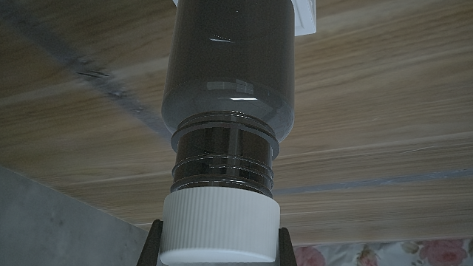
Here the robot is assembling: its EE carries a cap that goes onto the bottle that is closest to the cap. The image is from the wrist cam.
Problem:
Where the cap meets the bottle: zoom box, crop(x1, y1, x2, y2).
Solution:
crop(110, 76, 300, 266)
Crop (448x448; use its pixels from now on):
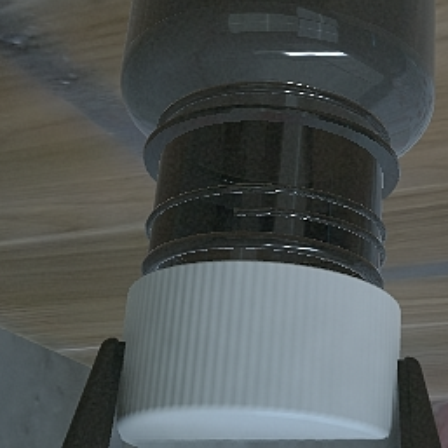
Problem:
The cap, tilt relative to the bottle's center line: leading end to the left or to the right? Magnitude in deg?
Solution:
left, 0.5 degrees
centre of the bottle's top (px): (261, 288)
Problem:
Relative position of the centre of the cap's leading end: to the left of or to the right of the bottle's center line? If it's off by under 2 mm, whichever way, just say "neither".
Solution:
neither
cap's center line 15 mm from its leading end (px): (256, 416)
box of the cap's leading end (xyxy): [127, 259, 400, 343]
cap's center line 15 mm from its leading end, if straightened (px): (255, 416)
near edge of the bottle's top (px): (265, 245)
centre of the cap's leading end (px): (264, 306)
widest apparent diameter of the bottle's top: 244 px
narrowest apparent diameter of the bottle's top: 79 px
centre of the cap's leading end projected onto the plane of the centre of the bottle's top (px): (265, 294)
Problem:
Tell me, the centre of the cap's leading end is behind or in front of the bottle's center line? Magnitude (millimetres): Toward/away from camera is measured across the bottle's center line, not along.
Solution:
behind, 2.1 mm
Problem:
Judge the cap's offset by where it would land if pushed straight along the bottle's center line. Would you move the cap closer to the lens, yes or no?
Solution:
Yes
